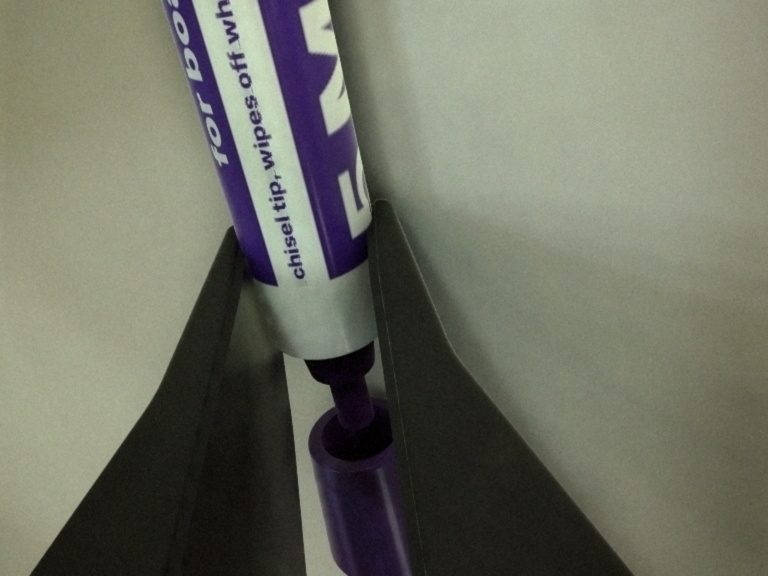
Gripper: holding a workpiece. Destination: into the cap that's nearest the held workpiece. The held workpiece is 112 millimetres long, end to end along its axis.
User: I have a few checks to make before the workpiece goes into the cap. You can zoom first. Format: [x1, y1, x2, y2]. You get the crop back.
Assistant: [220, 220, 470, 470]
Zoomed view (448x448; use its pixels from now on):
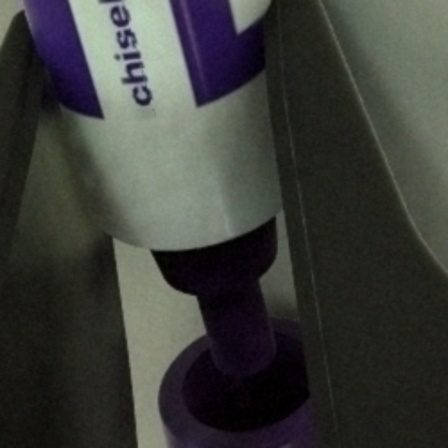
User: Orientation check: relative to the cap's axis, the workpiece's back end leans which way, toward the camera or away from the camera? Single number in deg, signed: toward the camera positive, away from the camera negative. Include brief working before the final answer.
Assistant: Leading end at (250, 372)
30 mm back along its center line: (165, 55)
If it were straight, that would be at (165, 57)
The difference has a component of 2.3 px away from the camera
At about 7.26 px/mm, that's 2.3 / 7.26 = 0.3 mm
Its back end leans asin(0.3 / 30) = 1° that way, so its leading end points toward the camera
Final answer: -1
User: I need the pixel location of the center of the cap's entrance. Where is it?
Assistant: (249, 379)
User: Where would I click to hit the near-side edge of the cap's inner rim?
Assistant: (262, 428)
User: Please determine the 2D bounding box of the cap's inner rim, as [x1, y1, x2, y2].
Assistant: [181, 331, 318, 431]
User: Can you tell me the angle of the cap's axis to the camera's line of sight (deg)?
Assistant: 47°
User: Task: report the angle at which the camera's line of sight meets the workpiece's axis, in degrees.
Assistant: 48°
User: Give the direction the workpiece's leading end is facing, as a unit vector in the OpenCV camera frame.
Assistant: [0.18, 0.82, 0.54]
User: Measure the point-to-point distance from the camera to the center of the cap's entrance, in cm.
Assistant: 12.0 cm
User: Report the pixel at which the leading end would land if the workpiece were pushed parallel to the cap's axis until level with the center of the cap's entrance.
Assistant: (251, 378)
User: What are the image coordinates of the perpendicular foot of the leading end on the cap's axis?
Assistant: (248, 373)
